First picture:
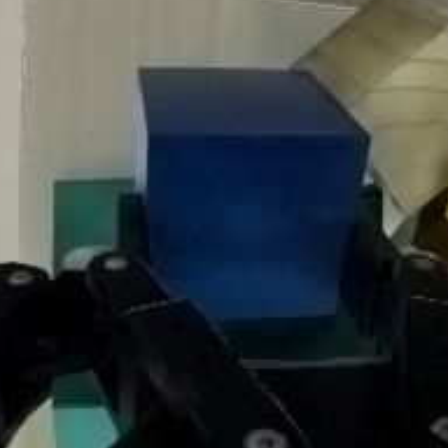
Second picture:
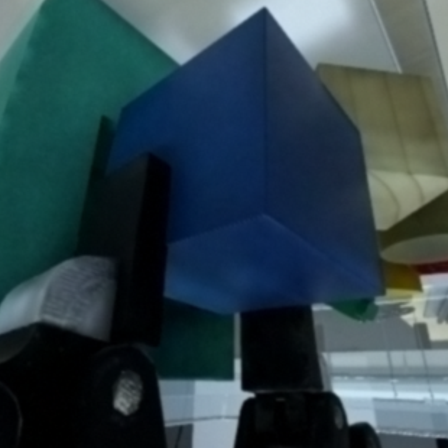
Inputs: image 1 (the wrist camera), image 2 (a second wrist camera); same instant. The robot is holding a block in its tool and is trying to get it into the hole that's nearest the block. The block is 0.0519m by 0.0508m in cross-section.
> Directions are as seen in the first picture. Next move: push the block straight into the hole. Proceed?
Not yet. Roll the block 4° counterclockwise, as seen from its tail end. Then push it straight in.
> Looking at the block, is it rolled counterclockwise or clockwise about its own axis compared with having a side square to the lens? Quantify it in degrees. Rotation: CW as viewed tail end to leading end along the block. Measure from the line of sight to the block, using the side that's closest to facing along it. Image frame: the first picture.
counterclockwise, 13°
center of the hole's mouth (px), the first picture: (223, 281)
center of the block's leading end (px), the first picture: (226, 264)
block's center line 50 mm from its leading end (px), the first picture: (242, 103)
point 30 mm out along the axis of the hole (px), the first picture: (233, 192)
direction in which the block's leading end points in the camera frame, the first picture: [0.00, 0.89, 0.46]
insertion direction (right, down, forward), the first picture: [0.00, 0.89, 0.46]
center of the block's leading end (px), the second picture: (173, 215)
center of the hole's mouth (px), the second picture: (160, 219)
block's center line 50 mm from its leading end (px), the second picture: (321, 161)
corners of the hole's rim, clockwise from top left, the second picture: (101, 114), (215, 180), (213, 313), (68, 283)
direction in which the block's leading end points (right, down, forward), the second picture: [-0.76, 0.27, 0.60]
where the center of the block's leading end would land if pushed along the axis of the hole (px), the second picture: (160, 220)
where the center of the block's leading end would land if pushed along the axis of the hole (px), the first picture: (224, 281)
